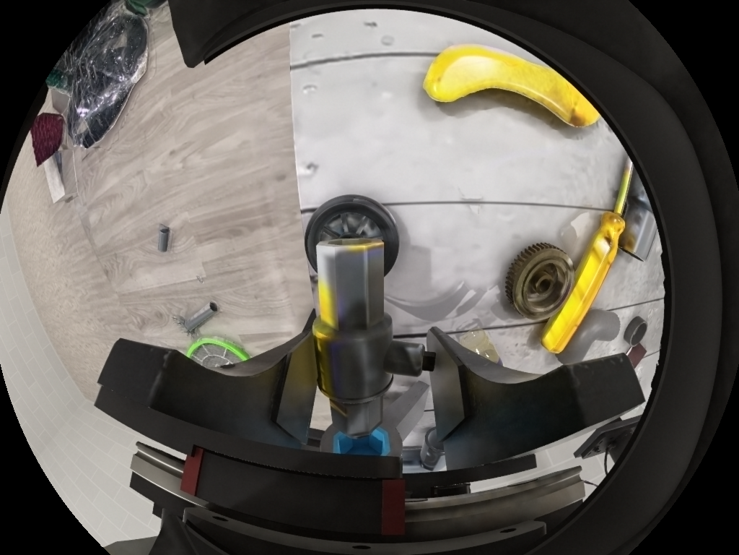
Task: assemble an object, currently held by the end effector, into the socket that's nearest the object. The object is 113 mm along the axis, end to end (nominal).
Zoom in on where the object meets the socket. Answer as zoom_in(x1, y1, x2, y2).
zoom_in(220, 230, 520, 530)
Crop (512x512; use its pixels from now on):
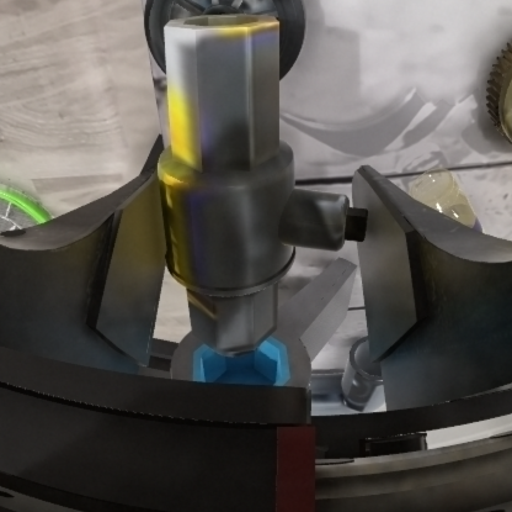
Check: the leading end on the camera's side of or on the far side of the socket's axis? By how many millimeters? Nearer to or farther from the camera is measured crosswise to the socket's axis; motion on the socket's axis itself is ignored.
2.7 mm to the far side
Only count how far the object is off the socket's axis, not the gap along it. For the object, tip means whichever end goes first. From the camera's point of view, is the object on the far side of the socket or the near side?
The far side
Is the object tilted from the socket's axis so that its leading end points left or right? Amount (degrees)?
1° right
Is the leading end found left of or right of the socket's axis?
Left
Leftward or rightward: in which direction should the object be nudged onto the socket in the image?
Rightward
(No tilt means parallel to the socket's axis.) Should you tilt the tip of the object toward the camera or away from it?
away
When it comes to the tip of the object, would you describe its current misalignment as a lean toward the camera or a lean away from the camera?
Toward
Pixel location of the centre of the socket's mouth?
(240, 365)
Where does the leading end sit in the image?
(235, 335)
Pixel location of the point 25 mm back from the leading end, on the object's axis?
(232, 286)
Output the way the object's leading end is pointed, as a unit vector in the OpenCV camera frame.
[0.01, 0.97, 0.23]
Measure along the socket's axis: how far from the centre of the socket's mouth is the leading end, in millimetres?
18.0 mm
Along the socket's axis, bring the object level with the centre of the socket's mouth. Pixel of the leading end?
(236, 360)
